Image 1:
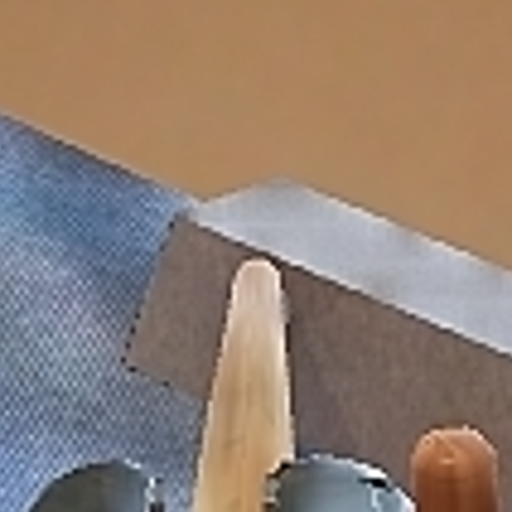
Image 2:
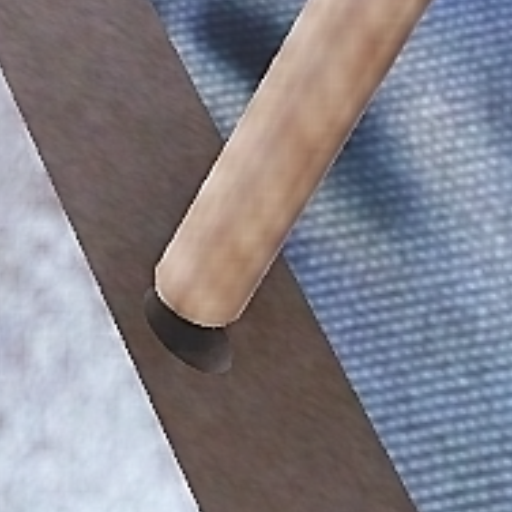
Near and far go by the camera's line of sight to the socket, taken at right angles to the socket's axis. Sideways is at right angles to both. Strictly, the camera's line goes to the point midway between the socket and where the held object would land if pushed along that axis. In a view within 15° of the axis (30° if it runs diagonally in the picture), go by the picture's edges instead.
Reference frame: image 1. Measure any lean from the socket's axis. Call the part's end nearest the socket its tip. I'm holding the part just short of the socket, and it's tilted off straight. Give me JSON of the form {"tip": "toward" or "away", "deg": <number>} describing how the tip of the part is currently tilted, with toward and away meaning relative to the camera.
{"tip": "away", "deg": 12}
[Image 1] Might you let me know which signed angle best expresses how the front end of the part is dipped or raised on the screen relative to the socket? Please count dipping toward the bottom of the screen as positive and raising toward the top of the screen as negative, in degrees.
-6°
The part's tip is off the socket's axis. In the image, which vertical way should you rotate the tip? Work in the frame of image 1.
Down
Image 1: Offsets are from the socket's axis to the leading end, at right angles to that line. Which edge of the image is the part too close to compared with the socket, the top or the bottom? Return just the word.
top
